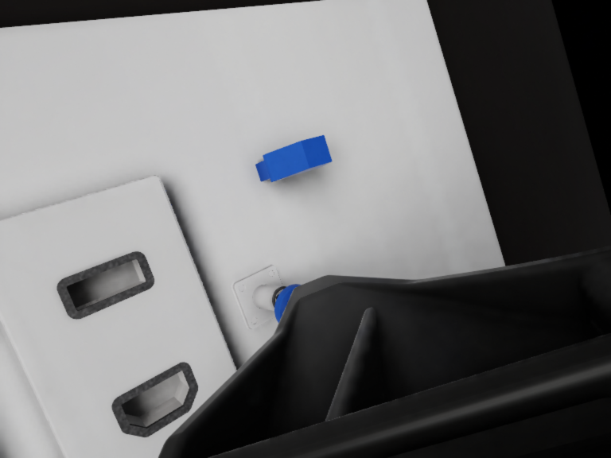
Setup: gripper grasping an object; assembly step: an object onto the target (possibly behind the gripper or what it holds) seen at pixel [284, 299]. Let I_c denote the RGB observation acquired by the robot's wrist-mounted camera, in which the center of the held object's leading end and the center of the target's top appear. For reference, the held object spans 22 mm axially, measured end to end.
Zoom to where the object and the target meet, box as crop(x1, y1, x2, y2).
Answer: crop(240, 260, 340, 360)
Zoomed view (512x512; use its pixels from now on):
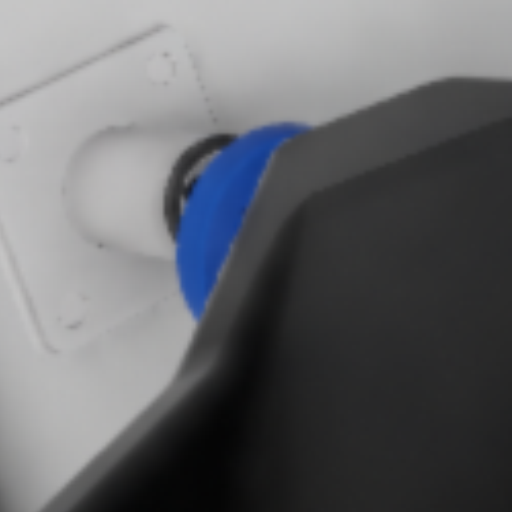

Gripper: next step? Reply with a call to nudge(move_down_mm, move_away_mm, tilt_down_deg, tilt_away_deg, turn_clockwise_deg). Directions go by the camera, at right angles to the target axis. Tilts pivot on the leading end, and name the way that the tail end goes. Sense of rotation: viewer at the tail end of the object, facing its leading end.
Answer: nudge(-1.8, -1.4, -6, -3, 0)
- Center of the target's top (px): (227, 201)
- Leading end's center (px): (275, 238)
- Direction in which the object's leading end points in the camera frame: [-0.55, -0.04, 0.83]
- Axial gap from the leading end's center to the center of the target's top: 4.2 mm
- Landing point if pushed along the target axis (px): (241, 233)
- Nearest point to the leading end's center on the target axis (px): (260, 206)
